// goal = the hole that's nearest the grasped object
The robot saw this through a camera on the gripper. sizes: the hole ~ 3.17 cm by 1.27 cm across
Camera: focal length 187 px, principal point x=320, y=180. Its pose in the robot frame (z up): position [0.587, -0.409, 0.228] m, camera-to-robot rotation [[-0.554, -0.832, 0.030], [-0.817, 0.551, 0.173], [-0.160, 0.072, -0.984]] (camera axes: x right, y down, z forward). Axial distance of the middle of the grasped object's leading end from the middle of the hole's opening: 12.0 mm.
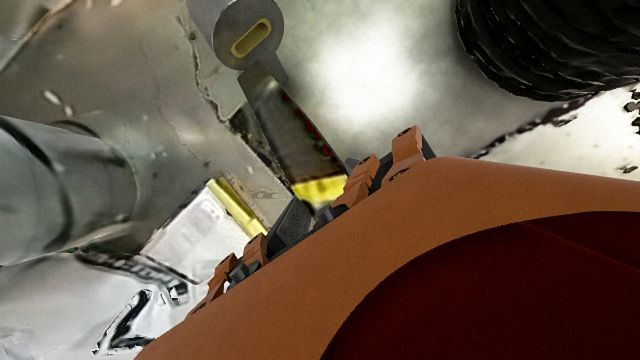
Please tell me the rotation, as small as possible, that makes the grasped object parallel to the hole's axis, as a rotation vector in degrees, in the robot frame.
[0, -6, 0]
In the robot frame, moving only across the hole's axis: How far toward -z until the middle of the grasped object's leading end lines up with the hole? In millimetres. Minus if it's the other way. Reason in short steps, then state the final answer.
Move to the right ≈ 16.1 mm, along [0.00, -0.99, -0.11]
Move further from the camera ≈ -12.7 mm, along [0.00, 0.11, -0.99]
z: 16.1 × -0.11 + -12.7 × -0.99 = 10.8 mm
So: -10.8
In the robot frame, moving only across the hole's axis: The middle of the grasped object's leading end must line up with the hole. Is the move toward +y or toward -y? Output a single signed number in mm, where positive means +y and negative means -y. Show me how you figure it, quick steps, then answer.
Move to the right ≈ 16.1 mm, along [0.00, -0.99, -0.11]
Move further from the camera ≈ -12.7 mm, along [0.00, 0.11, -0.99]
y: 16.1 × -0.99 + -12.7 × 0.11 = -17.3 mm
So: -17.3
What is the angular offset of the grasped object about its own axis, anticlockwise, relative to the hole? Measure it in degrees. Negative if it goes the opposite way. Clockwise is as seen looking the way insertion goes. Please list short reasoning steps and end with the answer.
Across its leading end, its midline runs from x=238, y=82 to x=262, y=61
Matched to the hole, that would run from x=238, y=82 to x=262, y=61
So it's rolled about 0°
So: 0
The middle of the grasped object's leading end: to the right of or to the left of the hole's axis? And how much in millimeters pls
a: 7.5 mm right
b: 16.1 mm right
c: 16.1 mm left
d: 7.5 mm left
c
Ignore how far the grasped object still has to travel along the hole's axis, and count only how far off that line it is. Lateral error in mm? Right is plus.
-16.1 mm
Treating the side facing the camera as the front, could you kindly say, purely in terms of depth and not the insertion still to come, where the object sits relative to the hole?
Behind it
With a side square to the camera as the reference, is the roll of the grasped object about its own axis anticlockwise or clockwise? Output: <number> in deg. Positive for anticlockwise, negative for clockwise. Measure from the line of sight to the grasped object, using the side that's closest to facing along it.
10
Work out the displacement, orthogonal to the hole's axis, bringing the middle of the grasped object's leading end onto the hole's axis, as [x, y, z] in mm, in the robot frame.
[0.0, -17.4, 10.8]
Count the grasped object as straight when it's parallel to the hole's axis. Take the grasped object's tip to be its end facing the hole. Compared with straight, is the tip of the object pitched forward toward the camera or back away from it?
The tip is pitched back away from the camera.
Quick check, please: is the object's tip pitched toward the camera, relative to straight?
No
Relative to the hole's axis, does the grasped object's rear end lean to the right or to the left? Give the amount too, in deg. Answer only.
1° left
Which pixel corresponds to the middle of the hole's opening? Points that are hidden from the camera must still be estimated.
x=251, y=39
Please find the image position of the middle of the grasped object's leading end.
x=250, y=72
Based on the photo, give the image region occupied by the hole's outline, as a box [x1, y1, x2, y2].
[234, 22, 268, 54]
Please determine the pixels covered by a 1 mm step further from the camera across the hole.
1.1
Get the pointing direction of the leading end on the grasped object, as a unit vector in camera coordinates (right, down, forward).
[-0.54, -0.83, 0.13]
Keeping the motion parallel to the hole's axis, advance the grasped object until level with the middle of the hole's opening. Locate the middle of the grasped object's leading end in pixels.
x=243, y=60
